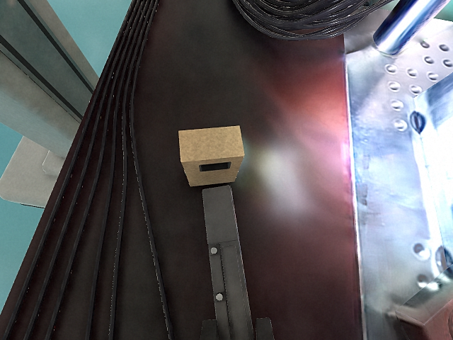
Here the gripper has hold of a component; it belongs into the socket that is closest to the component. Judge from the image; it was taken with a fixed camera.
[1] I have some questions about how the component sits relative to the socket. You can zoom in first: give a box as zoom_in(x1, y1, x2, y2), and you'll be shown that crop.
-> zoom_in(140, 120, 320, 300)
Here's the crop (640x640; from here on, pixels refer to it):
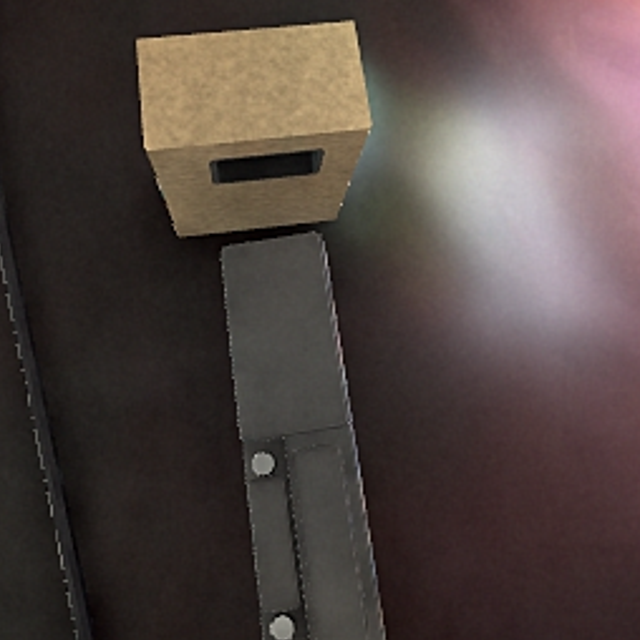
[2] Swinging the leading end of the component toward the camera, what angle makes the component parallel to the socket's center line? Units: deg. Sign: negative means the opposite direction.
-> 1.2
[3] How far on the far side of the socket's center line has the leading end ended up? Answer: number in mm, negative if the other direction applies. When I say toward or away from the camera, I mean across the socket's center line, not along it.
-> -0.7
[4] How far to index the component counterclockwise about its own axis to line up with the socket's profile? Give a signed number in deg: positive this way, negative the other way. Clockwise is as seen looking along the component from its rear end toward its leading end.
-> -8.5
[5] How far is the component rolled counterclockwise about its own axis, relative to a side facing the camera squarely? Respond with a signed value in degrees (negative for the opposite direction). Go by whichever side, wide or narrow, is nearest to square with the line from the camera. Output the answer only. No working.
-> 5.2
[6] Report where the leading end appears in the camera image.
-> (273, 245)
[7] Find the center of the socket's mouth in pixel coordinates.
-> (266, 167)
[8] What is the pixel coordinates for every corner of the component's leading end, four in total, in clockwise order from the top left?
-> (218, 245), (320, 229), (324, 245), (230, 260)
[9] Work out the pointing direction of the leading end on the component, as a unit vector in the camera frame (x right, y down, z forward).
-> [-0.14, -0.93, 0.33]
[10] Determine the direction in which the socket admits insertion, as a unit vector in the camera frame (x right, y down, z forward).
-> [-0.13, -0.94, 0.31]
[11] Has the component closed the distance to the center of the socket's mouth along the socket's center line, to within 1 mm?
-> No
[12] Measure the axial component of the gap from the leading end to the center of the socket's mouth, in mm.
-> 15.3
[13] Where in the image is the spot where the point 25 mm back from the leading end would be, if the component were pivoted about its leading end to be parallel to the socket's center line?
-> (291, 386)
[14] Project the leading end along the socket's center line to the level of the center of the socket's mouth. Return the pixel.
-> (264, 166)
